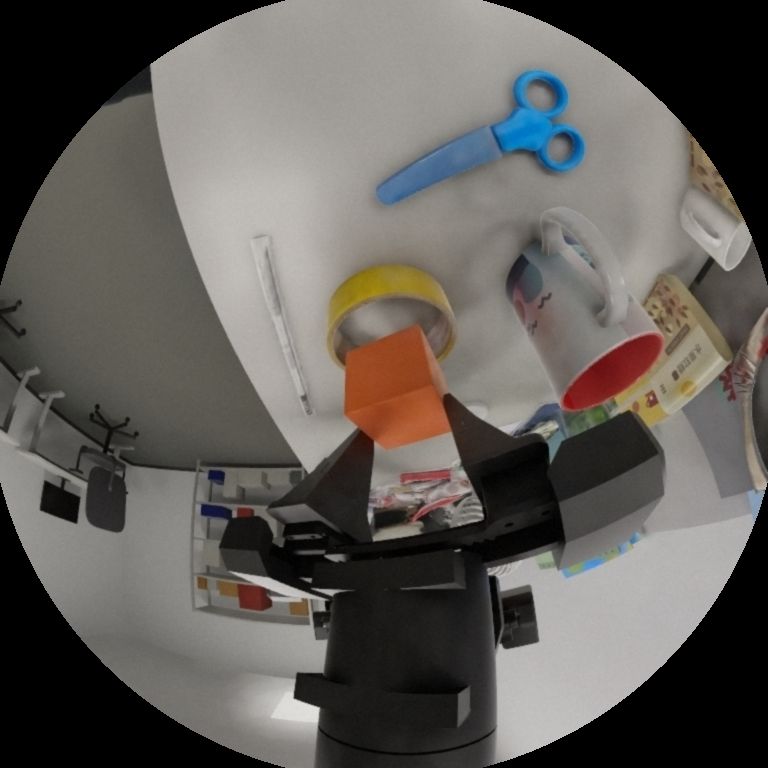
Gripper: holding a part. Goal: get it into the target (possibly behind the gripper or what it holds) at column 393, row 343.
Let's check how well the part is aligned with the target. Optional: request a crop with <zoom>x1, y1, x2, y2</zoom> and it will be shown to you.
<zoom>290, 220, 500, 430</zoom>
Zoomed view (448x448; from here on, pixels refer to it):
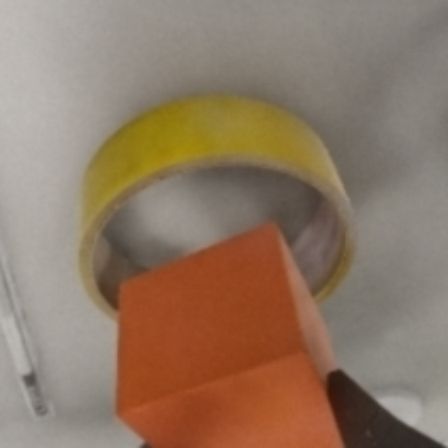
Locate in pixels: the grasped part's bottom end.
(229, 305)
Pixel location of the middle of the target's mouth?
(220, 263)
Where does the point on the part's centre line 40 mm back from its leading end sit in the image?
(243, 411)
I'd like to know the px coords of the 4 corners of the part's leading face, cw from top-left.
(118, 282), (274, 218), (326, 327), (194, 372)
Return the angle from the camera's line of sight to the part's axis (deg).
47°
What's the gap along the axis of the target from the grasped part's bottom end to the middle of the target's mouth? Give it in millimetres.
9.8 mm
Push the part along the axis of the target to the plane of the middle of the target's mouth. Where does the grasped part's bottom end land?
(225, 282)
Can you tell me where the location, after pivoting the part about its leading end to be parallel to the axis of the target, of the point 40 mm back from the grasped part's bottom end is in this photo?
(248, 418)
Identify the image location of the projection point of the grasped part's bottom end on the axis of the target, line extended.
(225, 287)
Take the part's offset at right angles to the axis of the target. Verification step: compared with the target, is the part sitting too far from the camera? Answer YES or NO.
YES
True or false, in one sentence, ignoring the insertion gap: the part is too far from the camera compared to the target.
True, it is too far from the camera.
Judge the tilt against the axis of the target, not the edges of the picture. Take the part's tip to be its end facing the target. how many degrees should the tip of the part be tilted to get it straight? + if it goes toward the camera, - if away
+6°
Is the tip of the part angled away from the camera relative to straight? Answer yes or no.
yes
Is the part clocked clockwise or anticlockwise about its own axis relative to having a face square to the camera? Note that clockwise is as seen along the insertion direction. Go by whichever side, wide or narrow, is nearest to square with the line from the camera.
anticlockwise
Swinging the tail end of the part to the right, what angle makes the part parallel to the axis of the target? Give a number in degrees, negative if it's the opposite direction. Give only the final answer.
1
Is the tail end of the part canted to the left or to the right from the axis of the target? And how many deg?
left, 1°
